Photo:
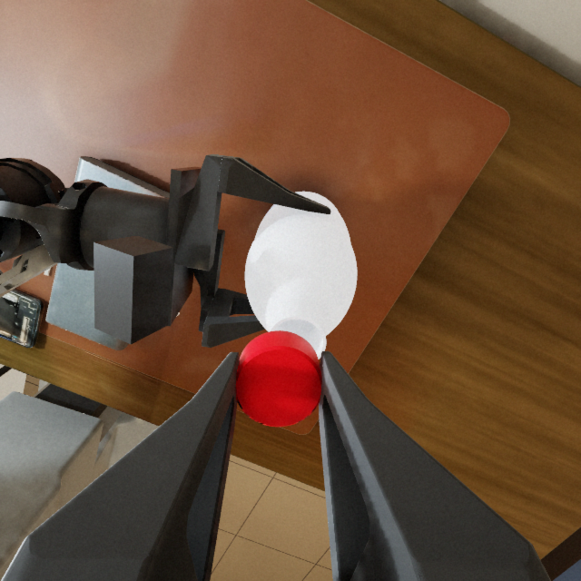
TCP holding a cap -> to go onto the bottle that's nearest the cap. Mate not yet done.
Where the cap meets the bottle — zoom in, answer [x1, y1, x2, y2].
[230, 270, 390, 430]
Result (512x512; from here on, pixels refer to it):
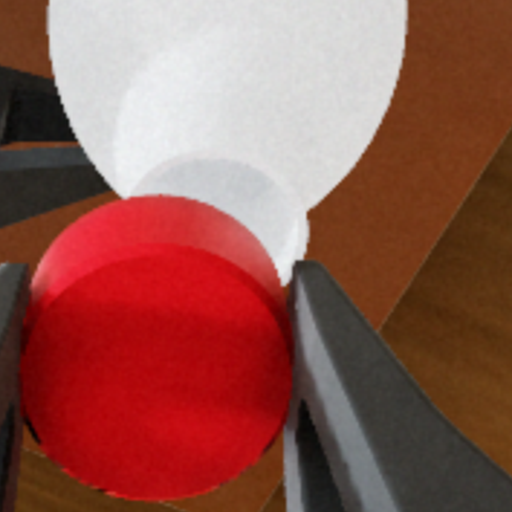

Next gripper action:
Tilt the cap's tail end 4 degrees left and 8 degrees away from the camera, pivoting on its leading end. Shift the cap 6.1 mm right and 4.0 mm towards the camera. Then slide it straight on.
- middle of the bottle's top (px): (214, 233)
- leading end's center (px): (157, 314)
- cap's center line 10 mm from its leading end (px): (156, 355)
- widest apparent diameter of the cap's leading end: 258 px
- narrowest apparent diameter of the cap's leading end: 236 px
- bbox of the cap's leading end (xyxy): [27, 192, 285, 430]
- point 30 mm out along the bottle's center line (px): (205, 376)
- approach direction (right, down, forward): [0.05, -0.36, 0.93]
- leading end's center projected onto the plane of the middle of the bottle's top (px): (165, 255)
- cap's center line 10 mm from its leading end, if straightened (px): (149, 366)
